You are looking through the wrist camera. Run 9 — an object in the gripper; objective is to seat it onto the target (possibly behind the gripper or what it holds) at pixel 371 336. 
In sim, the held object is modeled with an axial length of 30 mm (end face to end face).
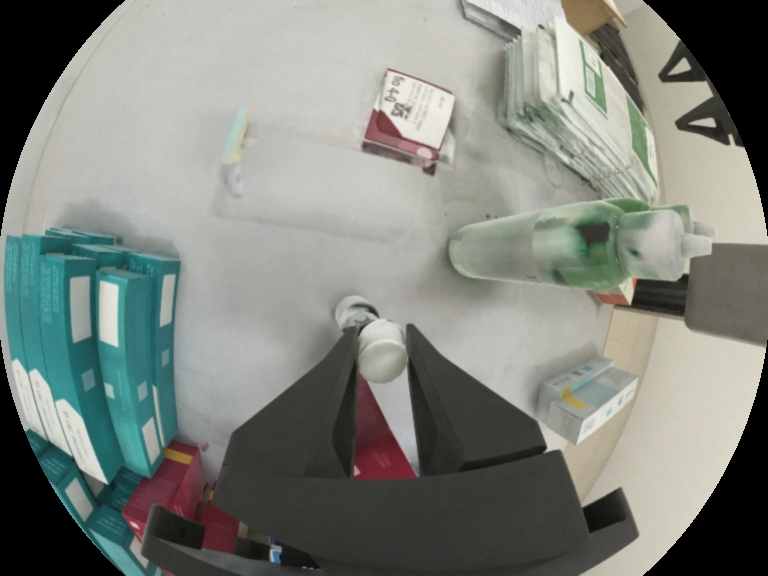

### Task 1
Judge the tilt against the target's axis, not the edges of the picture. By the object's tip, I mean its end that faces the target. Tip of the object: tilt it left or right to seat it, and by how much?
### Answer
Left by 12°
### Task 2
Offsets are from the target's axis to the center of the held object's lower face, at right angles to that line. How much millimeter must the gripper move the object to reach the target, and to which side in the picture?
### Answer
3.5 mm to the left
